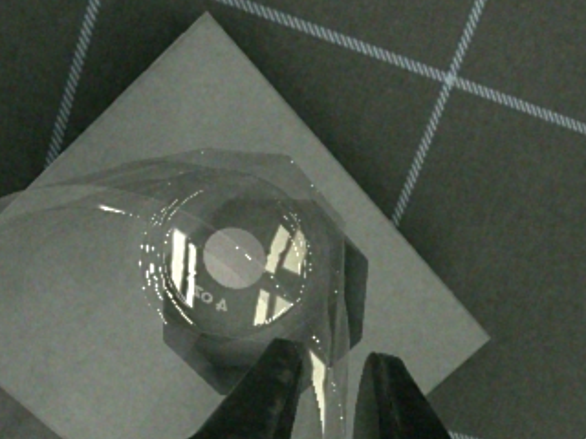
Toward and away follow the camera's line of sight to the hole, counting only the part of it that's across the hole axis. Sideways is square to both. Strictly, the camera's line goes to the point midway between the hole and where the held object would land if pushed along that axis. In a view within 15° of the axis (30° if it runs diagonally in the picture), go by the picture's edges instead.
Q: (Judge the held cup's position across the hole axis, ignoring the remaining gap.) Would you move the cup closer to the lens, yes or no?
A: No

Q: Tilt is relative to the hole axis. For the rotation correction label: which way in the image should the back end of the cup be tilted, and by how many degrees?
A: Right, 23°
